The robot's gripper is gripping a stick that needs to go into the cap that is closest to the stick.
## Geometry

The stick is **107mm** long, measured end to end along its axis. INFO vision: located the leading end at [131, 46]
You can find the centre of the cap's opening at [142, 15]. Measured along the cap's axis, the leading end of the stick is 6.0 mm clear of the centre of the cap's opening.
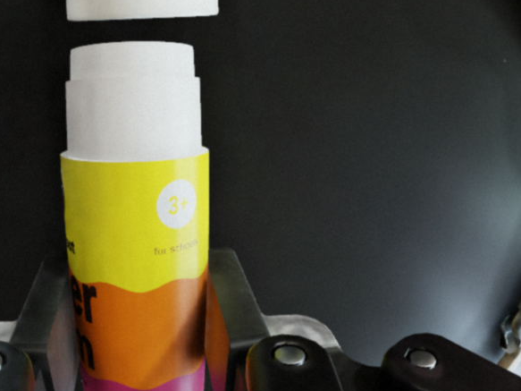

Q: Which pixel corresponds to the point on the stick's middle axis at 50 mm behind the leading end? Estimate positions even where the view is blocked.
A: [139, 286]

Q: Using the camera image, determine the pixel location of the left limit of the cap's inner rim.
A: [73, 19]

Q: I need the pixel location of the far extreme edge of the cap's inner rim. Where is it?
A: [141, 13]

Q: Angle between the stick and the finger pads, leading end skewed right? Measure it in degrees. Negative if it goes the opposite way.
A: 0.1

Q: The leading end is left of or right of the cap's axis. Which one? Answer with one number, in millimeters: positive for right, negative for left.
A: -2

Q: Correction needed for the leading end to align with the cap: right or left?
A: Right

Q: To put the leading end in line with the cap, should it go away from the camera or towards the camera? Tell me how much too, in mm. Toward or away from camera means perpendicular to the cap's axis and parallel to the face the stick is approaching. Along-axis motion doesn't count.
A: Hard to tell from this view: somewhere between 6 mm towards and 16 mm away. A closer look or another angle would help.

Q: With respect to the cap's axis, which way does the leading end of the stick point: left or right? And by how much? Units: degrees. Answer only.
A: Right, 1.1 degrees

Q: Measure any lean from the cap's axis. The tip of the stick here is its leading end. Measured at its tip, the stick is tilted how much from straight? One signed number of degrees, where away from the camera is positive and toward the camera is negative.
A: +13.0°

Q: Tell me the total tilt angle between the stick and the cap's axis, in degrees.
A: 13.0 degrees
